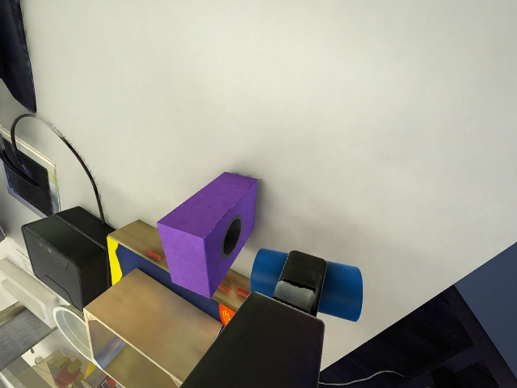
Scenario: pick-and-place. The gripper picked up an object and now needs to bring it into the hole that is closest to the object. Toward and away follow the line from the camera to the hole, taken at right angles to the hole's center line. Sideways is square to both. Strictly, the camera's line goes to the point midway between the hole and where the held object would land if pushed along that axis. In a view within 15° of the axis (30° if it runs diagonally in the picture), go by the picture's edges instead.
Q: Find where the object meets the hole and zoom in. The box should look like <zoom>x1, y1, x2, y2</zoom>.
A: <zoom>90, 90, 360, 360</zoom>
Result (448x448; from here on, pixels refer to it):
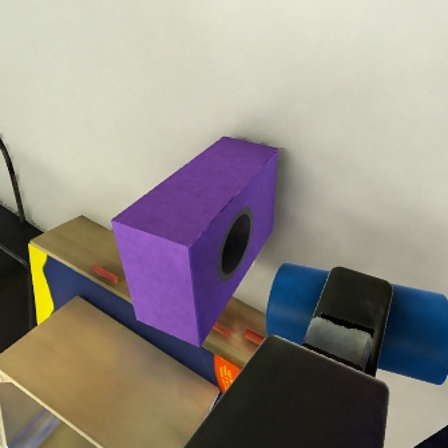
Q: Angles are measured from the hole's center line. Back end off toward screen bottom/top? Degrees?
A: Toward screen top, 6.2°
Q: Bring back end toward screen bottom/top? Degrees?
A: Toward screen bottom, 6.2°
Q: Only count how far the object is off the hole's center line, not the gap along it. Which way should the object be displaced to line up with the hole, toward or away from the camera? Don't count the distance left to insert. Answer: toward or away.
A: away
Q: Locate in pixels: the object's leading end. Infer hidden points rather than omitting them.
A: (277, 298)
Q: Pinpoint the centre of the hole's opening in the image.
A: (236, 243)
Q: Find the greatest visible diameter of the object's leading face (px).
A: 78
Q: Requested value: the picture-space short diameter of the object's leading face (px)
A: 17
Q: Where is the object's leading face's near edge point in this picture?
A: (267, 298)
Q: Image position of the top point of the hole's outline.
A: (247, 214)
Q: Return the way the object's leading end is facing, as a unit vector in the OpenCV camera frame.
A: [-0.95, -0.12, 0.28]
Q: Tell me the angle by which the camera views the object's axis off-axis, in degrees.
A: 77.0
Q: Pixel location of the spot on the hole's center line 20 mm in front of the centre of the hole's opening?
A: (273, 255)
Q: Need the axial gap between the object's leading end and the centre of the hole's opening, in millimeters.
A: 33
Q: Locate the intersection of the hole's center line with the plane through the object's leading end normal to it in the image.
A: (297, 263)
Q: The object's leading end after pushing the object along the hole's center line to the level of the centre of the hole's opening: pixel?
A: (205, 272)
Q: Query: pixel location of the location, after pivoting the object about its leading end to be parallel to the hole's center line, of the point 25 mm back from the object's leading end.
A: (338, 321)
